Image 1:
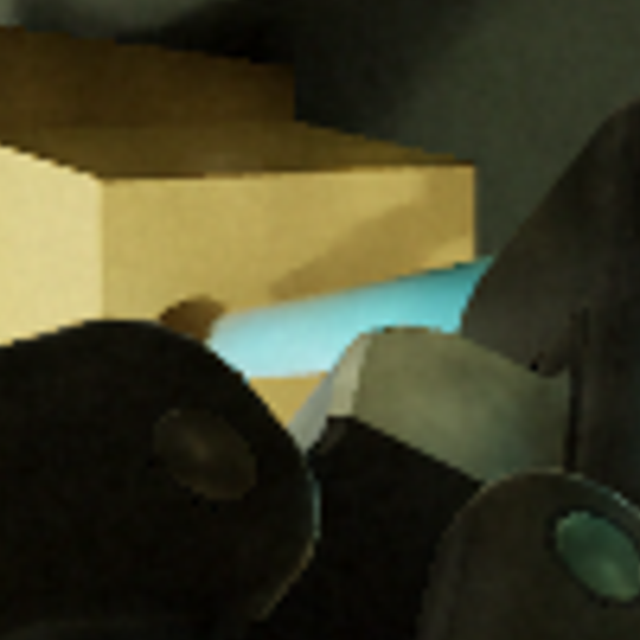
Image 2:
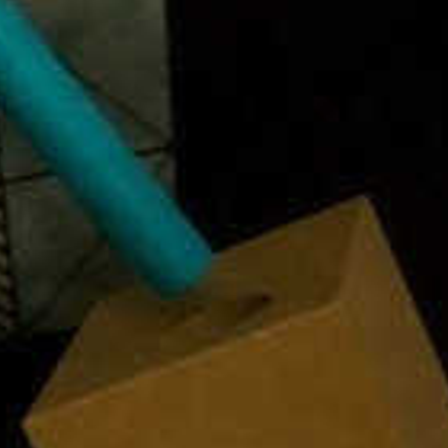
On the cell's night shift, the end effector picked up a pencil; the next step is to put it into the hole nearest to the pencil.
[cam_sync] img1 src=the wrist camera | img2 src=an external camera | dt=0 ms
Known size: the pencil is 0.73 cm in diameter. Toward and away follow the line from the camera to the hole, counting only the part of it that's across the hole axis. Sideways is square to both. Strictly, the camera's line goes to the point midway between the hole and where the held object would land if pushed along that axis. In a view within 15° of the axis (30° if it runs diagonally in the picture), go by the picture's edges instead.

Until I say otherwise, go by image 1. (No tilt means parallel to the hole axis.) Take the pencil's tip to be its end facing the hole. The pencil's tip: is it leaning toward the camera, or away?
away
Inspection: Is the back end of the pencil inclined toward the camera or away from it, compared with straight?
The back end is inclined 13° toward the camera.
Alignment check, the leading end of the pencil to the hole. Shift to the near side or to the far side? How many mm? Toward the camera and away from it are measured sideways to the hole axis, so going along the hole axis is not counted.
Near side, 2.2 mm
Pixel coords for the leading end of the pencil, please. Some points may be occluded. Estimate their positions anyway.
[238, 345]
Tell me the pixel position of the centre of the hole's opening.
[197, 352]
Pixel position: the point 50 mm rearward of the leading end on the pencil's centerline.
[355, 327]
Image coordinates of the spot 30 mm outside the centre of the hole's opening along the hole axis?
[304, 404]
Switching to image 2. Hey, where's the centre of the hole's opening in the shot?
[213, 321]
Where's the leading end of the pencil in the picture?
[189, 281]
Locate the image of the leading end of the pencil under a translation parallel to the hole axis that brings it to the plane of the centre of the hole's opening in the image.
[205, 317]
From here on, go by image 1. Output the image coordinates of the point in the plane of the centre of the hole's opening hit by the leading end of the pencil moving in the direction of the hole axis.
[224, 339]
